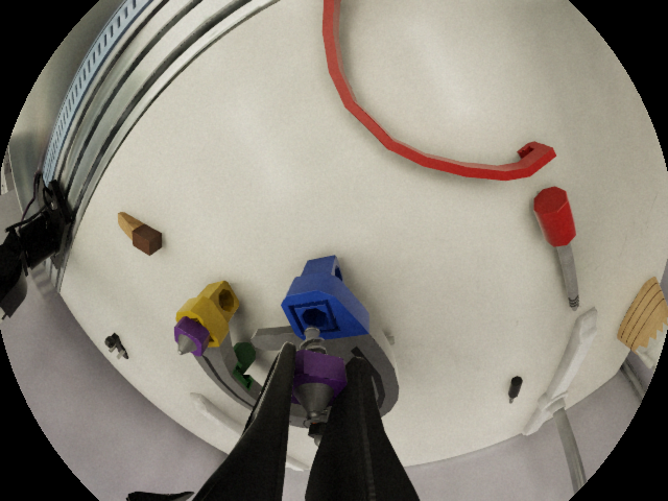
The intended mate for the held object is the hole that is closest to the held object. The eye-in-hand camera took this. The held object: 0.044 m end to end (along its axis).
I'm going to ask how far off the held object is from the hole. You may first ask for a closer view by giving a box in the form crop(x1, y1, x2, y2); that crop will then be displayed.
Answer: crop(270, 280, 380, 390)
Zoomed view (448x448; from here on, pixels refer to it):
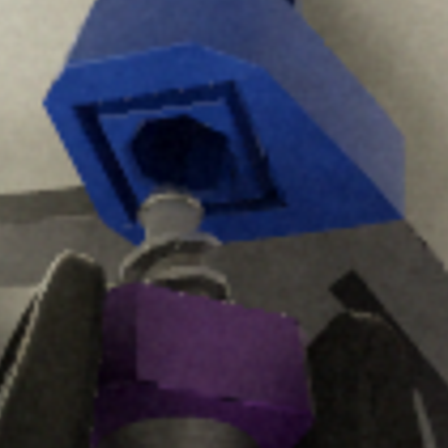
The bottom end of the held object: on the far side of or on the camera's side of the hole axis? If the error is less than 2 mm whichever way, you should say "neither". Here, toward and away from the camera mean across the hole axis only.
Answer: neither
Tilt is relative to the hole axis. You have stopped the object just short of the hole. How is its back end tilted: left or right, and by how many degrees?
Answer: Right, 11°
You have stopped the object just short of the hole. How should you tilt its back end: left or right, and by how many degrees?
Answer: Left, 11°
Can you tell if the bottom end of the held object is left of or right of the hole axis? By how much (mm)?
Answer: 0 mm
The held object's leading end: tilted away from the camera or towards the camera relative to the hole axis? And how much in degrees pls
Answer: Away, 4°
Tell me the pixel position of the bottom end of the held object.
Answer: [170, 198]
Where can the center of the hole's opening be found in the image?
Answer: [181, 159]
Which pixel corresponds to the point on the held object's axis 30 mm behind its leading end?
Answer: [176, 421]
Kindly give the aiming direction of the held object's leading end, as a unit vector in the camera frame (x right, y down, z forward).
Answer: [-0.09, -0.42, 0.90]
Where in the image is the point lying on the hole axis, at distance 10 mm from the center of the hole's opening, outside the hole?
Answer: [165, 219]
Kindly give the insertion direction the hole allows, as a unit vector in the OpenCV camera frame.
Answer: [0.11, -0.44, 0.89]
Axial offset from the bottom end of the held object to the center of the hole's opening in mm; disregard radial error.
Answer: 7 mm
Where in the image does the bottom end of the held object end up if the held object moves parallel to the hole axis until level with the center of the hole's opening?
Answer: [180, 158]
